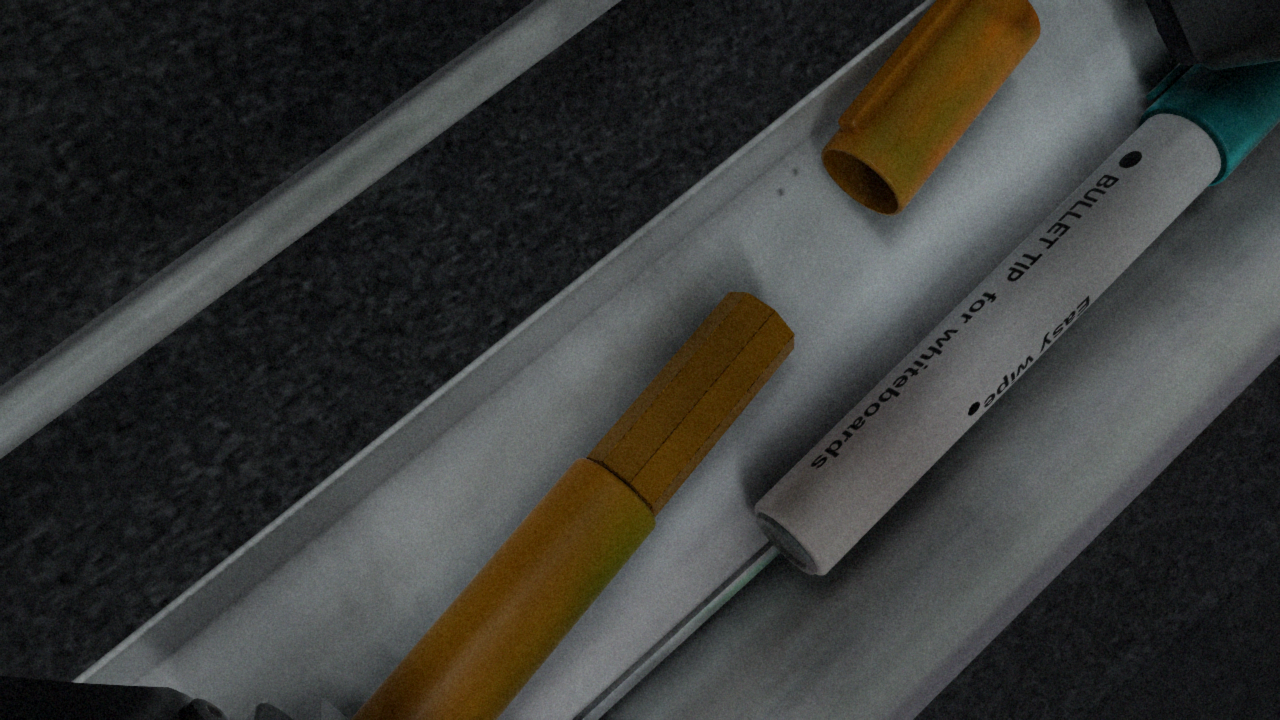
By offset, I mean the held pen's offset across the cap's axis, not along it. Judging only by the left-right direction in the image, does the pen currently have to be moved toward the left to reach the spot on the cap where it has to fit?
Yes

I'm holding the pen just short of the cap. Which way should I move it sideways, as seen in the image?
Left.

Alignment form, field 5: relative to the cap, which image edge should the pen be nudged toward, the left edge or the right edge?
Left edge

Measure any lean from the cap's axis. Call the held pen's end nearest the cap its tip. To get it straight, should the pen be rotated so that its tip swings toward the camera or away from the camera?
Toward the camera

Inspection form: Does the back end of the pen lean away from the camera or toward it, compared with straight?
The back end leans 9° toward the camera.

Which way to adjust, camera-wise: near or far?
Near.

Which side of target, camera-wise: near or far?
Far.

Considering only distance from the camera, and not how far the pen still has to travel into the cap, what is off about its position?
It is too far from the camera
